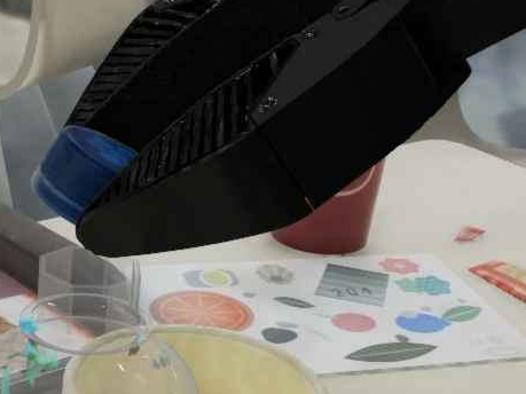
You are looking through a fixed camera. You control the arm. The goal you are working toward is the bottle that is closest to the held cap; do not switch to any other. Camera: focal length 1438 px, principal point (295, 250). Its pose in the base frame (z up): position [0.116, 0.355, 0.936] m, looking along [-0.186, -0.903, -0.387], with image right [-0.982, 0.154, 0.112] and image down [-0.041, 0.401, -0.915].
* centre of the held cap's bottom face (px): (86, 211)
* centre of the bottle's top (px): (89, 266)
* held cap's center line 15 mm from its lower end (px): (115, 160)
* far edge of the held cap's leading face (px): (85, 192)
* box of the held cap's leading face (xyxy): [29, 177, 141, 246]
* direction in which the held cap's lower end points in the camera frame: [-0.51, 0.83, 0.23]
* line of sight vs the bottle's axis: 66°
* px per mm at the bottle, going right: 4.2
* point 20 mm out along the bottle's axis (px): (94, 189)
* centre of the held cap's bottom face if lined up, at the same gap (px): (91, 237)
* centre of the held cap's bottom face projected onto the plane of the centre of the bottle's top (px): (84, 239)
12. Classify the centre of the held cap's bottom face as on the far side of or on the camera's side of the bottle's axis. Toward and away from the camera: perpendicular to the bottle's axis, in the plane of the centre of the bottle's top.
far side
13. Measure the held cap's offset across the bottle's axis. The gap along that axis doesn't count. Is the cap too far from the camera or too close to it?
Too far from the camera, by 16.4 mm.
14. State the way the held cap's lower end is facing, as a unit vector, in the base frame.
[0.42, 0.05, -0.91]
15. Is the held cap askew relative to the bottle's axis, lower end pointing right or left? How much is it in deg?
left, 25°
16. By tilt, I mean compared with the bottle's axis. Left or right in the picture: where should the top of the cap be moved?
Left
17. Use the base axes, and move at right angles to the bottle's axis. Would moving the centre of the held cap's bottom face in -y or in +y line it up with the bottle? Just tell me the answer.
+y
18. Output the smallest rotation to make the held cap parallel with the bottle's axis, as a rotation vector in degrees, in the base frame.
[-3, 25, 0]
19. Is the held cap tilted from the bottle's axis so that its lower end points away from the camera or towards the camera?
towards
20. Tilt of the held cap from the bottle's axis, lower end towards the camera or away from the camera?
towards
